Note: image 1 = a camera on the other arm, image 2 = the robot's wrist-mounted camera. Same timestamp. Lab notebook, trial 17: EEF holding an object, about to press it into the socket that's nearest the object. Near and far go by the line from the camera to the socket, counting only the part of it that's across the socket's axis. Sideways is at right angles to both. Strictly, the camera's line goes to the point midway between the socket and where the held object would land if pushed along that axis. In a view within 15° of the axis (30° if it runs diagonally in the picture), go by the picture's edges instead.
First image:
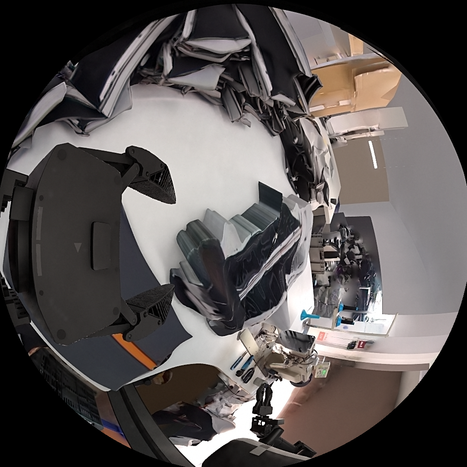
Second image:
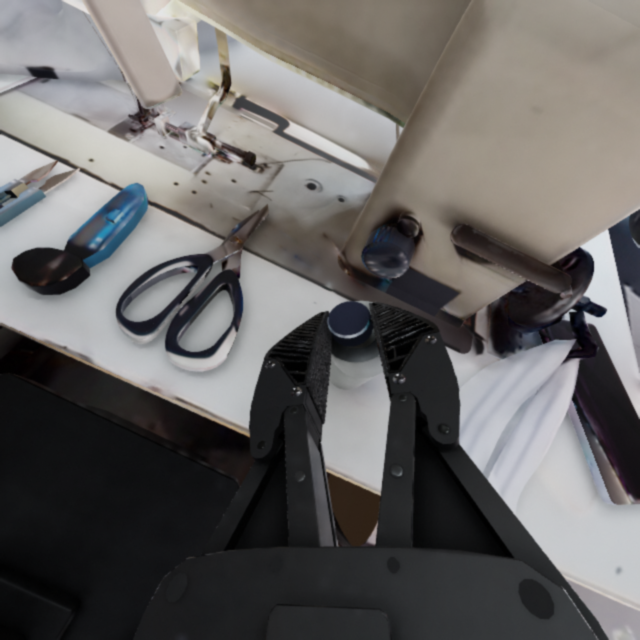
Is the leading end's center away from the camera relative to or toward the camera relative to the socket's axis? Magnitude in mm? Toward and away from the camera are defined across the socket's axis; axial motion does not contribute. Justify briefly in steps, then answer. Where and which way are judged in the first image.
The first image: leading end at [264, 385], socket at [264, 384]
The second image: leading end at [351, 328], socket at [357, 329]
Let g be the gap along the axis, d the offset away from the first image's camera, and s the offset downward in the first image
s ≈ 3.3 mm
In the first image it looks 2.8 mm out along the axis: 0.68 g + 0.73 d = 2.8
In the second image it looks 1.4 mm out along the axis: 0.52 g - 0.35 d - 0.78 s = 1.4
Solving: g = 6.3 mm, d = -2.0 mm
So: Toward, 2.0 mm

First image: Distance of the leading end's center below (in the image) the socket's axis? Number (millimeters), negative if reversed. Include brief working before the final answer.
Leading end at [264, 385], socket at [264, 384]
Gap along the axis ≈ 6.3 mm
Pushed straight in, it lands at [263, 385]
Its miss has a component of 0.6 px down in the image
Scale that way ≈ 0.19 px/mm
Offset = 0.6 / 0.19 = 3.2 mm
So: 3.2
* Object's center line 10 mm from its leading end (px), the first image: [265, 386]
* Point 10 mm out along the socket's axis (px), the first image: [265, 385]
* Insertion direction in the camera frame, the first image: [-0.44, 0.43, 0.79]
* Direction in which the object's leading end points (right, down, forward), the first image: [-0.44, 0.41, 0.80]
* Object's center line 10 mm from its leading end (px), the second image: [349, 320]
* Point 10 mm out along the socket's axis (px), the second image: [354, 321]
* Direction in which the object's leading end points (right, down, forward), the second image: [0.25, 0.51, 0.82]
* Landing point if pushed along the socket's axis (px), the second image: [353, 333]

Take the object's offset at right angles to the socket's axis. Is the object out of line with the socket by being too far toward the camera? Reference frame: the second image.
Yes
